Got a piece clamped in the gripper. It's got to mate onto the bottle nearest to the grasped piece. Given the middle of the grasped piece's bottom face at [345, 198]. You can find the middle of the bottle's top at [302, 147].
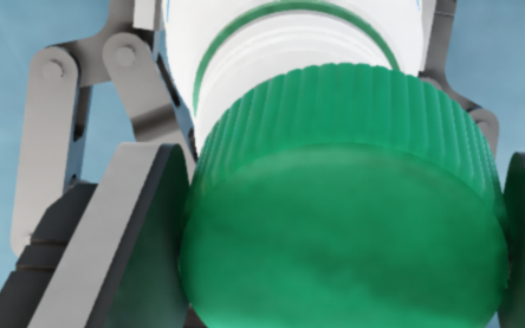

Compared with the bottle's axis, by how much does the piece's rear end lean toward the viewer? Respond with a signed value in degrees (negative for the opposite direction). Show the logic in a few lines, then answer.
Leading end at [345, 198]
10 mm back along its center line: [344, 245]
If it were straight, that would be at [352, 242]
The difference has a component of 3.1 px away from the viewer
At about 6.1 px/mm, that's 3.1 / 6.1 = 0.5 mm
Its rear end leans asin(0.5 / 10) = 3° that way, so its leading end points toward the viewer
Answer: -3
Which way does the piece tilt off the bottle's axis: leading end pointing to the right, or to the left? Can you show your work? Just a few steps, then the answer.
Leading end at [345, 198]
10 mm back along its center line: [344, 245]
If it were straight, that would be at [352, 242]
The difference has a component of 8.1 px to the left
At about 7.73 px/mm, that's 8.1 / 7.73 = 1.0 mm
Its rear end leans asin(1.0 / 10) = 6° that way, so its leading end points to the right
Answer: right
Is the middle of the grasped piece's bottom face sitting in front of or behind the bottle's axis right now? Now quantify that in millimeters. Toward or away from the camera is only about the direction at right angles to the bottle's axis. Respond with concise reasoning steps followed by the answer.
Leading end at [345, 198], bottle at [302, 147]
Gap along the axis ≈ 19.1 mm
Pushed straight on, it lands at [336, 132]
Its miss has a component of 11.3 px toward the viewer
Scale that way ≈ 5.4 px/mm
Offset = 11.3 / 5.4 = 2.1 mm
Answer: 2.1 mm in front
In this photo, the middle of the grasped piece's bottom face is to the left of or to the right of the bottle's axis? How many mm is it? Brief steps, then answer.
Leading end at [345, 198], bottle at [302, 147]
Gap along the axis ≈ 19.1 mm
Pushed straight on, it lands at [336, 132]
Its miss has a component of 34.9 px to the right
Scale that way ≈ 6.14 px/mm
Offset = 34.9 / 6.14 = 5.7 mm
Answer: 5.7 mm right
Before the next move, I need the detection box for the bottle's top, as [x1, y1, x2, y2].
[195, 46, 406, 231]
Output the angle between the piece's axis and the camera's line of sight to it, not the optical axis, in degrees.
37
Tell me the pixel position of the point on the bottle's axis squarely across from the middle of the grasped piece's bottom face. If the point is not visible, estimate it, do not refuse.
[306, 215]
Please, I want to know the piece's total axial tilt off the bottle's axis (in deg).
7
